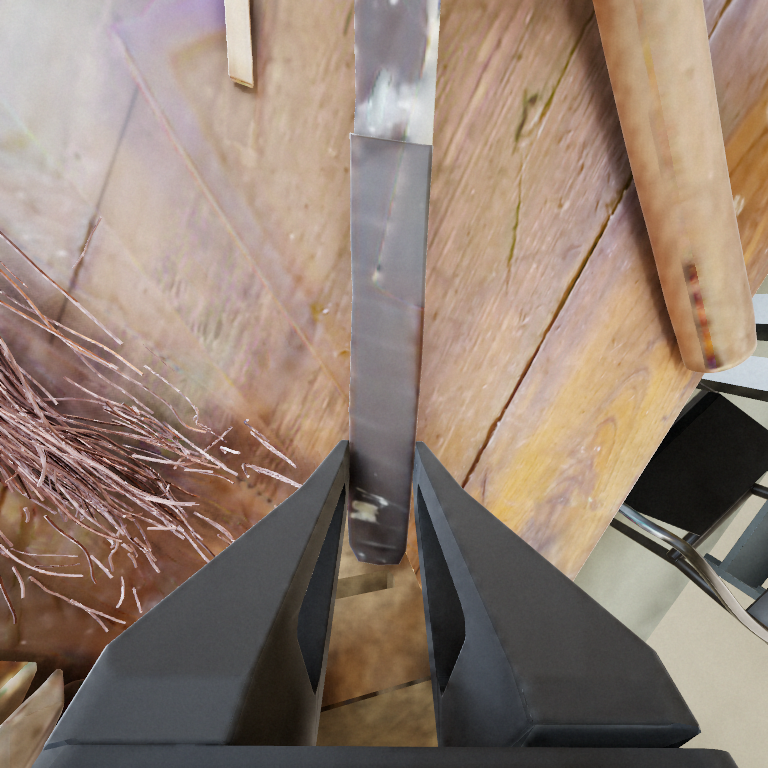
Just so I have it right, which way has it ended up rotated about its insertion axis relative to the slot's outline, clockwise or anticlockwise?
Clockwise

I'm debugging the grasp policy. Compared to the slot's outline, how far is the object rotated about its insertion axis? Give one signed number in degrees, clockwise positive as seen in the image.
24°

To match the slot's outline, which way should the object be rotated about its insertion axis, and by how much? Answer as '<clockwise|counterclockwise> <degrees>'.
counterclockwise 24

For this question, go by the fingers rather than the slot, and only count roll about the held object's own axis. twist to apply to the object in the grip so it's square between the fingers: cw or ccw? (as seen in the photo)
ccw

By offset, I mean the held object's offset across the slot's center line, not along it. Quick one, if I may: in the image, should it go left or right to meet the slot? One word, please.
left

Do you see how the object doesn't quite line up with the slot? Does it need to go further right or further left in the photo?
It needs to go further left.

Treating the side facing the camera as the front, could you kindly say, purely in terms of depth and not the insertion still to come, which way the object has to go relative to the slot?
Toward the front
